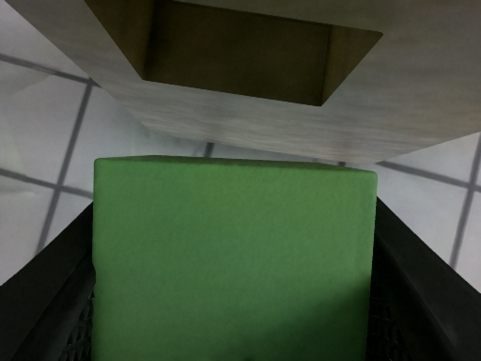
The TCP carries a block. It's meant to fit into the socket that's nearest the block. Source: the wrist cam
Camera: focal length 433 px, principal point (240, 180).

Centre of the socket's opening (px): (231, 63)
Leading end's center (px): (236, 160)
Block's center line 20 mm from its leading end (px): (230, 285)
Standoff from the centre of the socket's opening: 0.014 m
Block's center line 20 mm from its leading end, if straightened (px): (217, 288)
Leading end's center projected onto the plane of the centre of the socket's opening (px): (248, 73)

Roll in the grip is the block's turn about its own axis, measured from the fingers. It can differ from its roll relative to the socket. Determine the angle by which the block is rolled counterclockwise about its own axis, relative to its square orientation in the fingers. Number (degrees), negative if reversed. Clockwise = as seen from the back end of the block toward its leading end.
+1

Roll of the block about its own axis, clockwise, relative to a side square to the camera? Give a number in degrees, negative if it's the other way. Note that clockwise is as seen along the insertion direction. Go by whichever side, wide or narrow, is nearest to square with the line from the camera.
0

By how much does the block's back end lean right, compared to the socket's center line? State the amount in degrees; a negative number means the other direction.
+6

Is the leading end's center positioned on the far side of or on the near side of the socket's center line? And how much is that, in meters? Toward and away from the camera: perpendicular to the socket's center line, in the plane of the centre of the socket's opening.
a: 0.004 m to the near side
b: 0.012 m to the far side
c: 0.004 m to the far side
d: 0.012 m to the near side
c

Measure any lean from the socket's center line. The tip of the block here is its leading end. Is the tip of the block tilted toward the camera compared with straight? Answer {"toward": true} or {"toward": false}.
{"toward": true}

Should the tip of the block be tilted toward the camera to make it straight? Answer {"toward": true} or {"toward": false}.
{"toward": false}

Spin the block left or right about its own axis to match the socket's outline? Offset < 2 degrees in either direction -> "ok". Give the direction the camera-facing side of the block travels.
ok
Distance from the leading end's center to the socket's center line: 0.005 m
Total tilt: 9 degrees
